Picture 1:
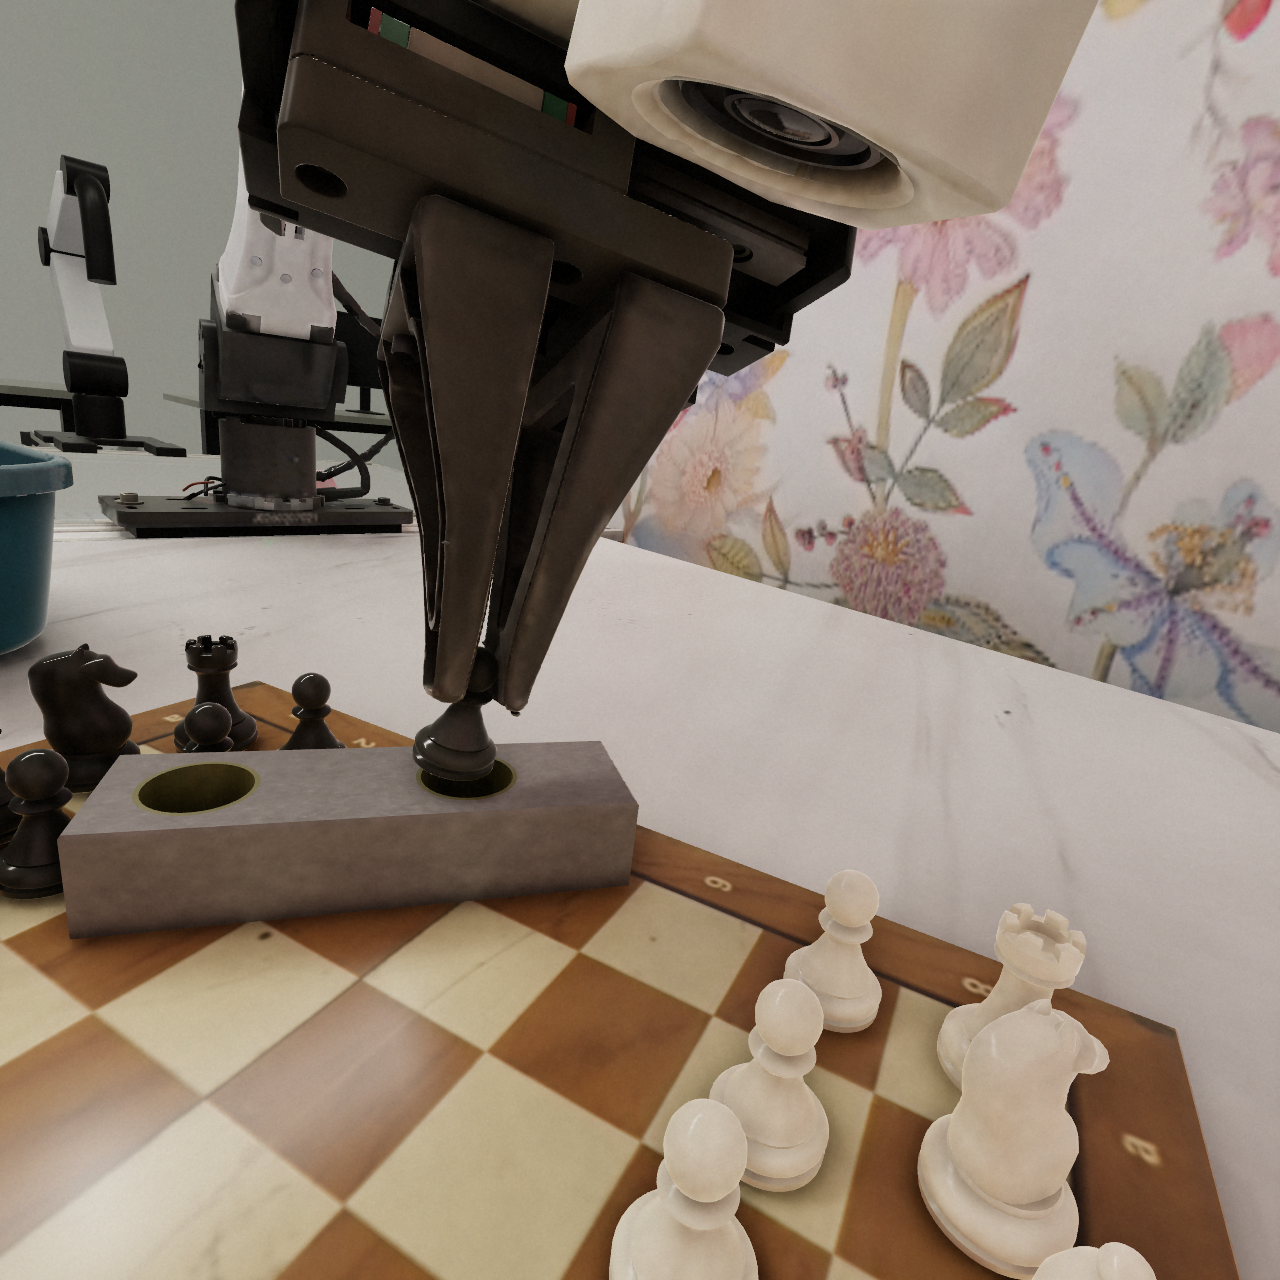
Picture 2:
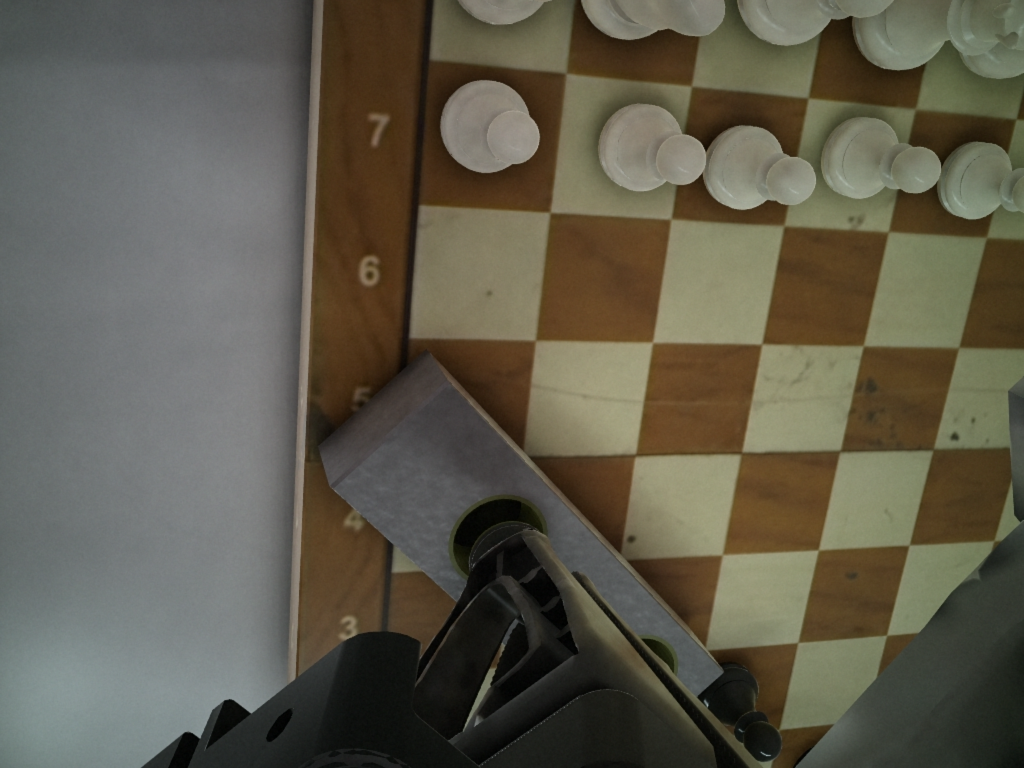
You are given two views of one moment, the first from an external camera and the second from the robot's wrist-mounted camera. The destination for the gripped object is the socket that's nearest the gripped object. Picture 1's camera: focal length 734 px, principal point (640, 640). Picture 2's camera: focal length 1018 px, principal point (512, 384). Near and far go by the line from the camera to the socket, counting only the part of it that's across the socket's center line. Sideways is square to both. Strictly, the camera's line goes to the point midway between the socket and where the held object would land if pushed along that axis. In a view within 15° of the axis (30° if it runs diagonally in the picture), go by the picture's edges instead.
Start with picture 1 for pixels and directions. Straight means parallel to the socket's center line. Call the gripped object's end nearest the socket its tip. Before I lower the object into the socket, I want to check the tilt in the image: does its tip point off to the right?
No

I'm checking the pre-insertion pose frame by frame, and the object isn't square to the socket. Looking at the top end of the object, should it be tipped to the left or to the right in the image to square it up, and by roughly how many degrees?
To the left, about 10°

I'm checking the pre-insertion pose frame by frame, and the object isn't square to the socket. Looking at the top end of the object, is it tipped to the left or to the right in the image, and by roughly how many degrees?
To the right, about 10°

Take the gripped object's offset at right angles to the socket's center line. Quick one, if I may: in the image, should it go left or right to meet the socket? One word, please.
right
